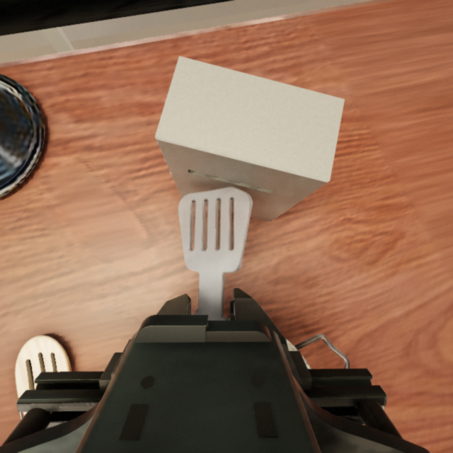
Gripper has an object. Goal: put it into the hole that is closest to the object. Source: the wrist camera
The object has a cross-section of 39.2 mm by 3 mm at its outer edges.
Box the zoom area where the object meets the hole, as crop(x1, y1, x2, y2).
crop(120, 140, 340, 360)
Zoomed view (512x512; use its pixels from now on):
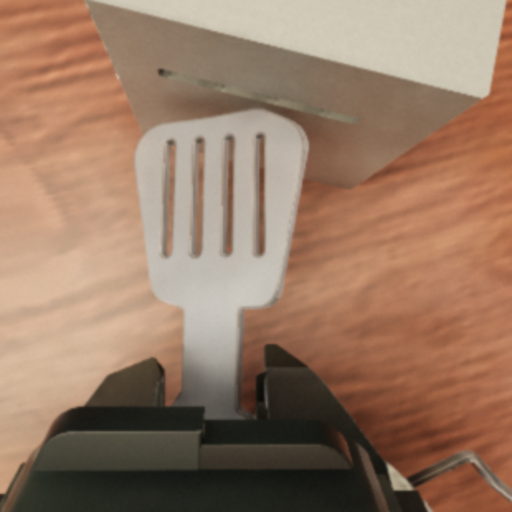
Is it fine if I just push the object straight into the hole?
Not yet. Swing the object's rear end 12° left, pivoting on its leading end. Roll it 26° clockwise, as seen from its rear end. Move the object 7.3 mm right and 8.6 mm to the near side. Then slide it straight in.
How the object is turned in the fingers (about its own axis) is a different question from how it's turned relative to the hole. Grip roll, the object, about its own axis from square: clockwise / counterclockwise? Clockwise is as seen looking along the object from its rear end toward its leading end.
Counterclockwise
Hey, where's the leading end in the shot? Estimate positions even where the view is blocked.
(217, 113)
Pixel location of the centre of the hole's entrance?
(258, 96)
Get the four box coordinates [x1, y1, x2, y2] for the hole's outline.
[157, 67, 360, 124]
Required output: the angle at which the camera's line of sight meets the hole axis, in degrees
71
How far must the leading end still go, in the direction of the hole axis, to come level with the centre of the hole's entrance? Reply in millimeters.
2.8 mm
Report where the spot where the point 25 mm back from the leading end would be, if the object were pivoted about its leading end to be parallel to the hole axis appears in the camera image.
(188, 227)
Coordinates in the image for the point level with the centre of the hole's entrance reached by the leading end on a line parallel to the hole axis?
(220, 100)
